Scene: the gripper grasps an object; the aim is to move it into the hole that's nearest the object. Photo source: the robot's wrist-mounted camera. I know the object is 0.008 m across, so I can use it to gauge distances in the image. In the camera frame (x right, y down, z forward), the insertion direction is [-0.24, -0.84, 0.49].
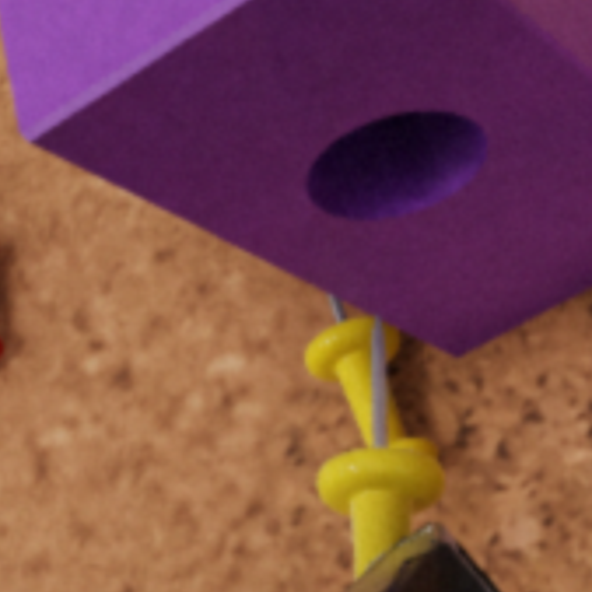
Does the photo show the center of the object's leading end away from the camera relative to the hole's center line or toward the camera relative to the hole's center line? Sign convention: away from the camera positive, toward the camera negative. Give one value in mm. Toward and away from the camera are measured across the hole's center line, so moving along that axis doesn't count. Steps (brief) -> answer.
Leading end at (377, 313), hole at (397, 167)
Gap along the axis ≈ 8.6 mm
Pushed straight in, it lands at (347, 205)
Its miss has a component of 22.2 px away from the camera
Scale that way ≈ 7.81 px/mm
Offset = 22.2 / 7.81 = 2.8 mm
Final answer: +2.8
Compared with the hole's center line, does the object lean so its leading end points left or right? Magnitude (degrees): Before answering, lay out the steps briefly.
Leading end at (377, 313)
10 mm back along its center line: (380, 452)
If it were straight, that would be at (415, 449)
The difference has a component of 34.6 px left
At about 15.92 px/mm, that's 34.6 / 15.92 = 2.2 mm
Its rear end leans asin(2.2 / 10) = 13° that way, so its leading end points right
Final answer: Right, 13 degrees
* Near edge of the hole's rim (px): (384, 117)
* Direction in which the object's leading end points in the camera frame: [-0.02, -0.86, 0.51]
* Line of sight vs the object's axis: 61 degrees
